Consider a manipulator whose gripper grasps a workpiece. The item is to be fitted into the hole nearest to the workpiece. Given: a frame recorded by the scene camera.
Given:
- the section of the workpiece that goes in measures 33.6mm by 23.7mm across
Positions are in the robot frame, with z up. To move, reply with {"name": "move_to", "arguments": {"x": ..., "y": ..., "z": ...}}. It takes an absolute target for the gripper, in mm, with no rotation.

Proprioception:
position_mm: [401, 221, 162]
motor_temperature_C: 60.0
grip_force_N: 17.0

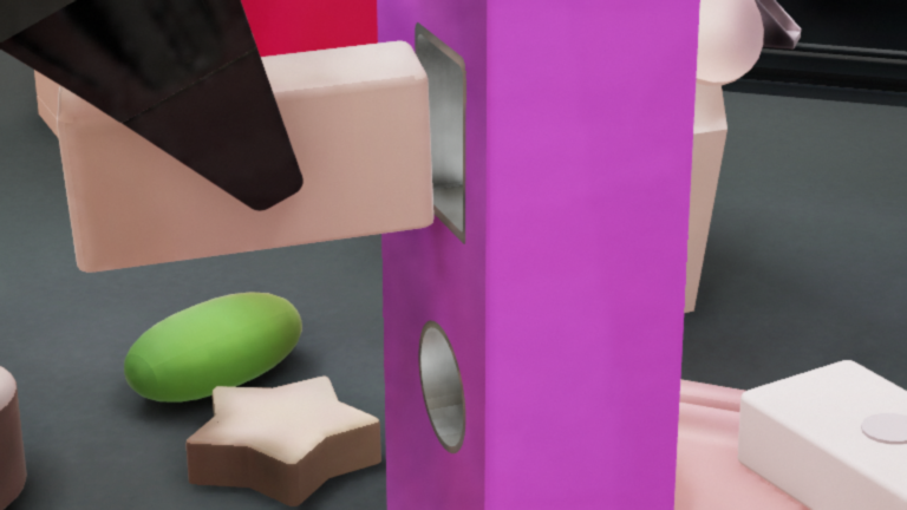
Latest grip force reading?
17.0 N
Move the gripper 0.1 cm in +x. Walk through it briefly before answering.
Now at [401, 221, 162]
Move by [1, 0, 0]
x: 401 + 1 = 402
y: 221 + 0 = 221
z: 162 + 0 = 162
Answer: {"name": "move_to", "arguments": {"x": 402, "y": 221, "z": 162}}
